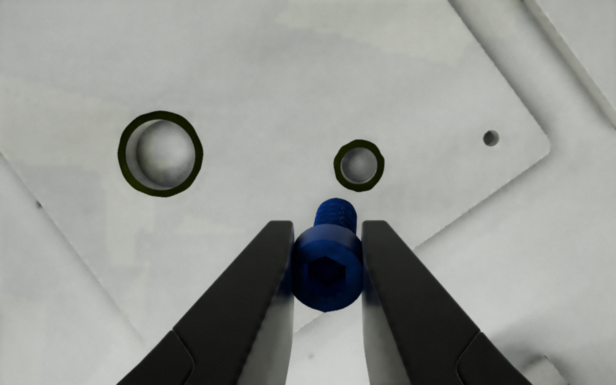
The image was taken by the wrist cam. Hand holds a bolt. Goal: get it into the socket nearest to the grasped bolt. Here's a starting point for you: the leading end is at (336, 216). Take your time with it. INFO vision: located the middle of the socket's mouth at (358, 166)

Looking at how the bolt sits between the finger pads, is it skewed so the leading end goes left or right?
right
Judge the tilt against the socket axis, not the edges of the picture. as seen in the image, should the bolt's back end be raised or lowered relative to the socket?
it should be raised.
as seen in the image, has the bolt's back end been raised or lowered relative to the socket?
it's been lowered.
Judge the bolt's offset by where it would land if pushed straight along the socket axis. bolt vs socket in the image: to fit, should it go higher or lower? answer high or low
high
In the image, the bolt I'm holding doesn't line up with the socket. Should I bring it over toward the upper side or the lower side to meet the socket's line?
upper
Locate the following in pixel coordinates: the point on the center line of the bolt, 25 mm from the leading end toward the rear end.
(327, 268)
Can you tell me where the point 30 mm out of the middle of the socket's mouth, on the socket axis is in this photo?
(356, 175)
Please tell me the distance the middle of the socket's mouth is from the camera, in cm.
15.5 cm
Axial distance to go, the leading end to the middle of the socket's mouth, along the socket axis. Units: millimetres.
Unclear when looking along the axis: roughly 15 to 32 mm. A look from the side would settle it.
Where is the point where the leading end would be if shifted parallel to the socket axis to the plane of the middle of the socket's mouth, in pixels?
(342, 200)
